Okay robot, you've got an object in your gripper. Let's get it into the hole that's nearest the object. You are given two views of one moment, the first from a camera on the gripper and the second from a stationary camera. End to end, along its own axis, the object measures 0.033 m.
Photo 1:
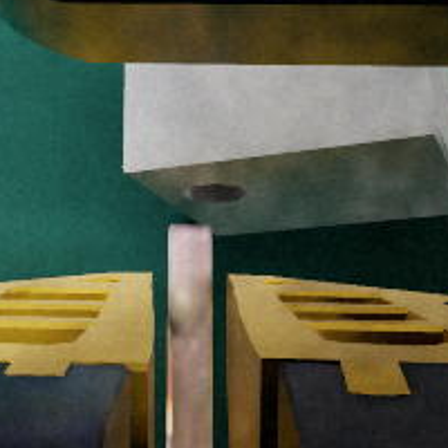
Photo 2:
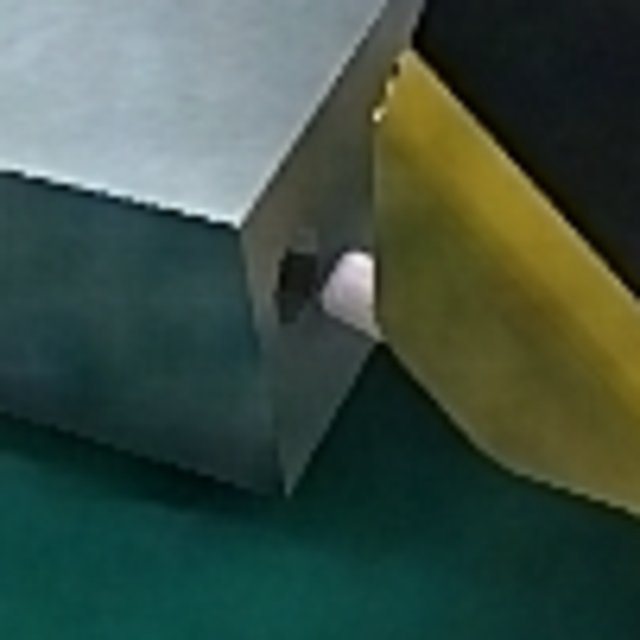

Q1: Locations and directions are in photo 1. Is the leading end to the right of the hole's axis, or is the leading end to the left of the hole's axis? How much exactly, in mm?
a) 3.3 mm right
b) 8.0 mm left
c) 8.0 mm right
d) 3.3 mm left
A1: d
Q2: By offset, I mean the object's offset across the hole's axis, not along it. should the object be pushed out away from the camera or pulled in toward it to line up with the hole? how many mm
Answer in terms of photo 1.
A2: pushed out away from the camera, 2.5 mm
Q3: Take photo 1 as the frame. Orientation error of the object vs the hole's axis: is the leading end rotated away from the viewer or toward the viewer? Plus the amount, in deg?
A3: toward, 15°
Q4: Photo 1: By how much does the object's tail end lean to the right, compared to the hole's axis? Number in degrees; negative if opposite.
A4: -1
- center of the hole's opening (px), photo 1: (214, 193)
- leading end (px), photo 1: (189, 224)
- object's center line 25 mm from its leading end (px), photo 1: (189, 433)
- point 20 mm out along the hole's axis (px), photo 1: (218, 351)
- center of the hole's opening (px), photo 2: (297, 276)
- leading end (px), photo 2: (336, 277)
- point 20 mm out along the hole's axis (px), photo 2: (529, 334)
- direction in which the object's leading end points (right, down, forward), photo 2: [-0.83, -0.48, 0.31]
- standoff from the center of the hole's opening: 4.9 mm
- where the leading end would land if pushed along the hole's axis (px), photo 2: (281, 264)
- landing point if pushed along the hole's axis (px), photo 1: (189, 188)
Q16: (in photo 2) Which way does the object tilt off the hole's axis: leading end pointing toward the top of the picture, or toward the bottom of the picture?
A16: up
